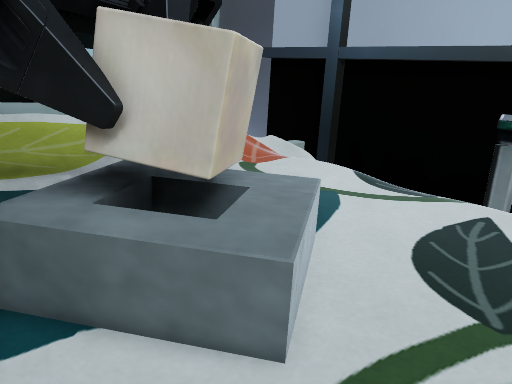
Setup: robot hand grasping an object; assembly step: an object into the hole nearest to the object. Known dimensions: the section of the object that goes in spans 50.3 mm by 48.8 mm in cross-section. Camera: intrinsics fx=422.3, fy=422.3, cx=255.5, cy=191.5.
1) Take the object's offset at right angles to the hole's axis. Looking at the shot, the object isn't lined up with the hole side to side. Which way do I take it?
Right

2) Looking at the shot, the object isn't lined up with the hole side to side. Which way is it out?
Left

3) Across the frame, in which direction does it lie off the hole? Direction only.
left

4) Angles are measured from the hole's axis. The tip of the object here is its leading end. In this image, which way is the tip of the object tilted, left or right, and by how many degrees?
Left, 7 degrees

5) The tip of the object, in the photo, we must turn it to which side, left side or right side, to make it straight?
right
